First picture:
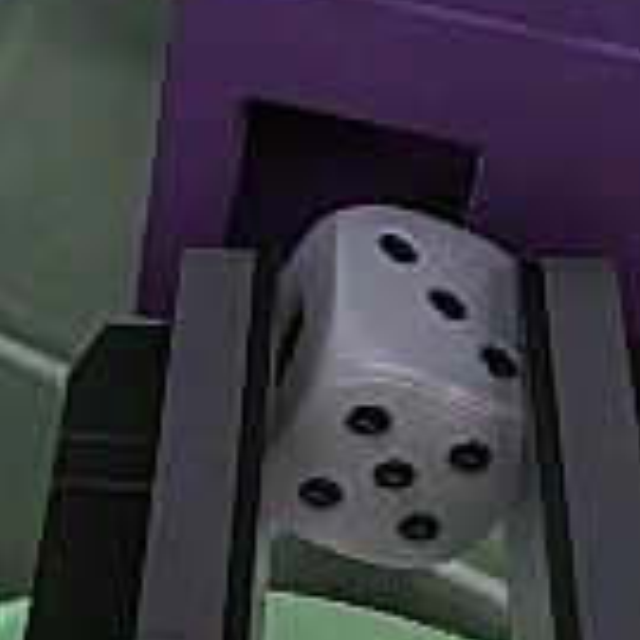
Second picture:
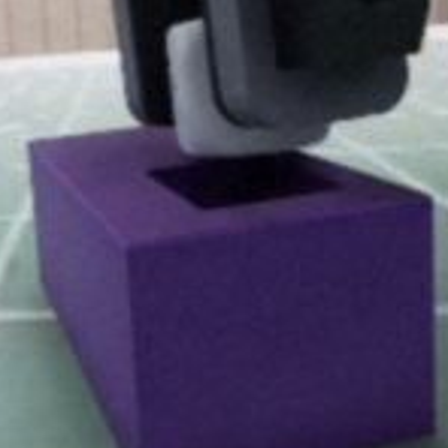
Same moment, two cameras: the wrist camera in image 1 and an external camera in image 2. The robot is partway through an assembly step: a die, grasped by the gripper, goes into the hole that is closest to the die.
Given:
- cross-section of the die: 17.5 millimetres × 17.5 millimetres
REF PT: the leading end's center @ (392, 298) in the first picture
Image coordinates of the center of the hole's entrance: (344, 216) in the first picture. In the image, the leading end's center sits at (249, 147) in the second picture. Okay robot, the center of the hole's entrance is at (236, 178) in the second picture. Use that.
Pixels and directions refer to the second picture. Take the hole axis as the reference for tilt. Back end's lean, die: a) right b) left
b
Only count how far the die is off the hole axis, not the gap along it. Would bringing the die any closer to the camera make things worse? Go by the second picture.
No
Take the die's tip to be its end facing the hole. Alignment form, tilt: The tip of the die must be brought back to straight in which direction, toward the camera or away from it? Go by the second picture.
The tip must be brought back 7° away from the camera.
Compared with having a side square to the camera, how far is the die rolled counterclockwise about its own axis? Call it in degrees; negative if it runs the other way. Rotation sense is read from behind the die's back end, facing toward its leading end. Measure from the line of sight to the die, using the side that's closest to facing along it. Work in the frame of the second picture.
12
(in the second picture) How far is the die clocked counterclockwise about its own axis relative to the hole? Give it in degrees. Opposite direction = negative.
-17
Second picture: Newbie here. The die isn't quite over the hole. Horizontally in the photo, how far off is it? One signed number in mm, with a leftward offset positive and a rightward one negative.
-1.7 mm
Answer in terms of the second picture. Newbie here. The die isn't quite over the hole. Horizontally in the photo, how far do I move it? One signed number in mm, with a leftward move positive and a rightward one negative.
+1.7 mm
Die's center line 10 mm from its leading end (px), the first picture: (393, 397)
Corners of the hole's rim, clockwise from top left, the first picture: (238, 93), (487, 147), (445, 333), (209, 281)
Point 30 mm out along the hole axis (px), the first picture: (272, 524)
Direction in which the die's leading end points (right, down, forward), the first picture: [0.01, -0.54, 0.84]
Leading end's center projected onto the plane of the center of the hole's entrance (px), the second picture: (250, 165)
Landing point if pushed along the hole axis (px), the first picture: (396, 276)
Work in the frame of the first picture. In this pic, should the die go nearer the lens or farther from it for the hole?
Nearer
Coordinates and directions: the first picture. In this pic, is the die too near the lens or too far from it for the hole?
Too far
